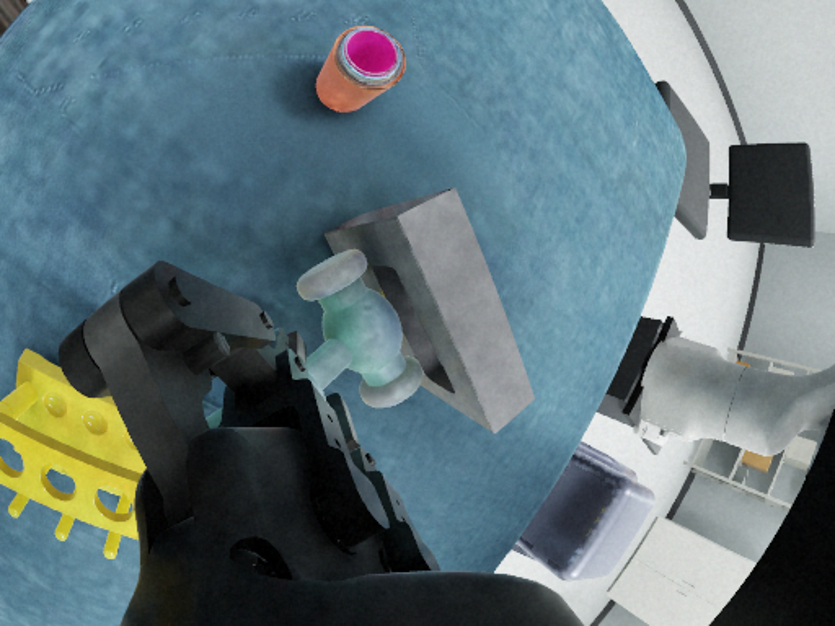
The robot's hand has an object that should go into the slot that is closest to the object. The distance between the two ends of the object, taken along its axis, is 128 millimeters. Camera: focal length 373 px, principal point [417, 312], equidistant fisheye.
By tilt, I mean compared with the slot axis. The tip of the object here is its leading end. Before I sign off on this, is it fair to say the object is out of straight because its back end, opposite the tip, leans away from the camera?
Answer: No
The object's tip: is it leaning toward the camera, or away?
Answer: away
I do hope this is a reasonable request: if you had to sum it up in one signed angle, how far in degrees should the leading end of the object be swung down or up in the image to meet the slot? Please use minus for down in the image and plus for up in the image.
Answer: -9°
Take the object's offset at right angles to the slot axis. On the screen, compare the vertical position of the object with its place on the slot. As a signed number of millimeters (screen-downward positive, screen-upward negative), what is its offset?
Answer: -17 mm
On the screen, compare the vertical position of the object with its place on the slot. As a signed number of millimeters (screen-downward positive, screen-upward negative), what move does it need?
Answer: +17 mm
